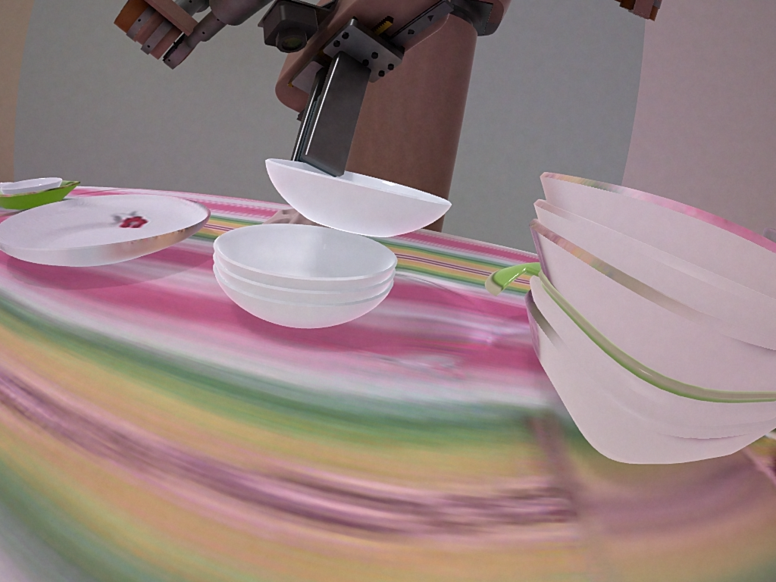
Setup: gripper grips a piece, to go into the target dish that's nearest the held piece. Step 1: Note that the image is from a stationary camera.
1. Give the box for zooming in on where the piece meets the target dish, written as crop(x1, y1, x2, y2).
crop(100, 30, 580, 510)
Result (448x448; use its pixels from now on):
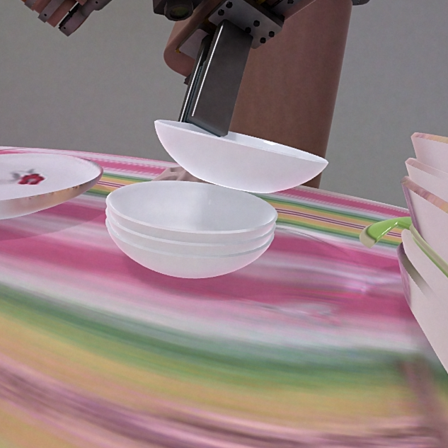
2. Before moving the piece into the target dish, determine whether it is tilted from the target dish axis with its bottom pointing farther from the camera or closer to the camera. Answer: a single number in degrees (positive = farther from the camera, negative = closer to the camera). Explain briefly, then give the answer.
If it were straight, the piece would be seen about 78° from end-on
It's seen about 80° from end-on
Its top leans 80 - 78 = 2° farther from the camera, so its bottom points closer to the camera
Final answer: -2
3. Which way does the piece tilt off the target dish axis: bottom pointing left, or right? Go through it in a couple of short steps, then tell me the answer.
Bottom at (232, 179)
10 mm back along its center line: (237, 158)
If it were straight, that would be at (235, 158)
The difference has a component of 2.1 px right
At about 2.24 px/mm, that's 2.1 / 2.24 = 0.9 mm
Its top leans asin(0.9 / 10) = 5° that way, so its bottom points left
Final answer: left
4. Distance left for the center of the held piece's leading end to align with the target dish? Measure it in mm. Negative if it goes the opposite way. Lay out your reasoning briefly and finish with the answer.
Bottom at (232, 179), target dish at (192, 201)
Gap along the axis ≈ 11.6 mm
Pushed straight in, it lands at (228, 204)
Its miss has a component of 36.4 px right
Scale that way ≈ 2.18 px/mm
Offset = 36.4 / 2.18 = 16.7 mm
Final answer: 16.7
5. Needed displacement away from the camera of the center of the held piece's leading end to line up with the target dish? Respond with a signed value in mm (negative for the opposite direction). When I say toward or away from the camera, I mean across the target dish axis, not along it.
-1.6
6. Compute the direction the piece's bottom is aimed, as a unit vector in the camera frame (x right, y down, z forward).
[-0.25, 0.91, 0.32]
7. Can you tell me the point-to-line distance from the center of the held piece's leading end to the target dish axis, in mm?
16.8
